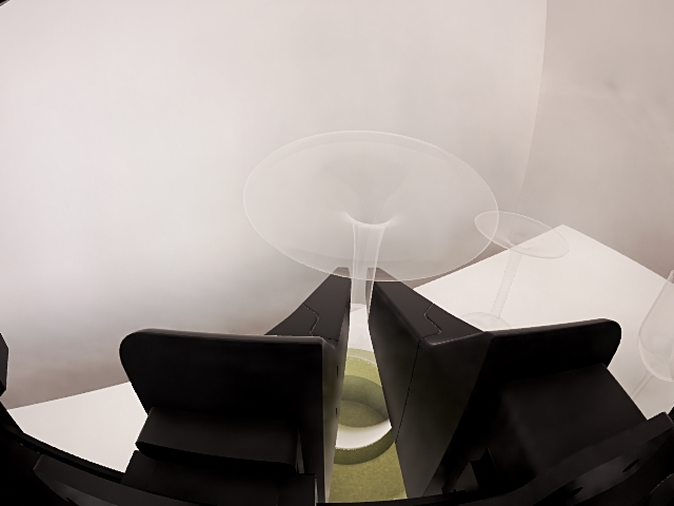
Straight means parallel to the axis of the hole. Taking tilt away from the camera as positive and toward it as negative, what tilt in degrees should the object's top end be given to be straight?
+15°
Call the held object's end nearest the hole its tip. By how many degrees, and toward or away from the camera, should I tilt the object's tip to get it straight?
15 degrees, toward the camera.
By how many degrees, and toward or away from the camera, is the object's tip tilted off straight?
15 degrees, away from the camera.
